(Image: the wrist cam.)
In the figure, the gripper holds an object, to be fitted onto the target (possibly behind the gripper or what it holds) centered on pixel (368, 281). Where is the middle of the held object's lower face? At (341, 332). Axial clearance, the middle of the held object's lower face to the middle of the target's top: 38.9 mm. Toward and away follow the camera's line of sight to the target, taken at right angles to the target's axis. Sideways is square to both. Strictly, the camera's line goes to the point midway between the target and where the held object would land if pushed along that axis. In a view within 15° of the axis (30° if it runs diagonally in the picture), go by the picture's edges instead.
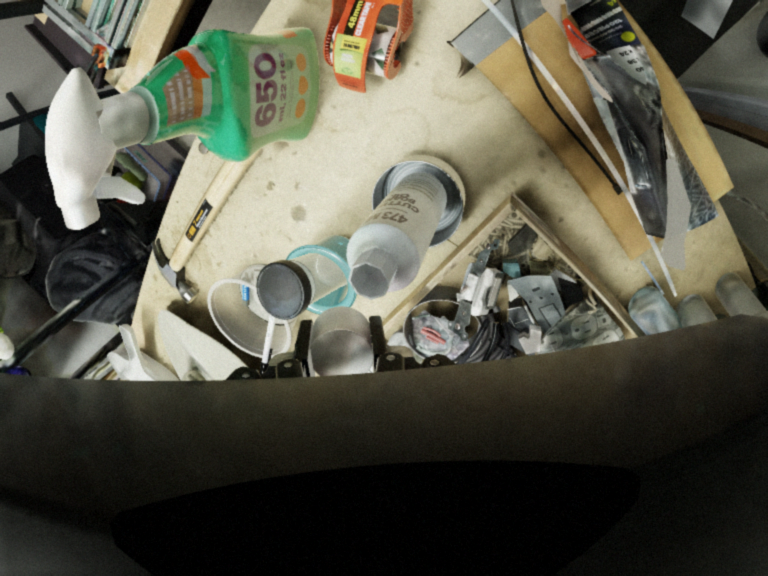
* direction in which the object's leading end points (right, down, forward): [-0.09, -0.39, 0.91]
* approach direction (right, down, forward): [0.28, -0.51, 0.81]
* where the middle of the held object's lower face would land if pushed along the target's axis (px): (364, 295)
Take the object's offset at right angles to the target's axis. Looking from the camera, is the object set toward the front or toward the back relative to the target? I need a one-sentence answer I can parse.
It is set toward the back.
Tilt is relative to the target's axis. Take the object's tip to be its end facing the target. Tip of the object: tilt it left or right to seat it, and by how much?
Right by 14°
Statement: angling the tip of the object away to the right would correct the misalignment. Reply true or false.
true
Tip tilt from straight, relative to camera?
18° away from the camera.
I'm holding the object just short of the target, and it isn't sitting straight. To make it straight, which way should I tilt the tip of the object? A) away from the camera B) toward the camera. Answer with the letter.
B
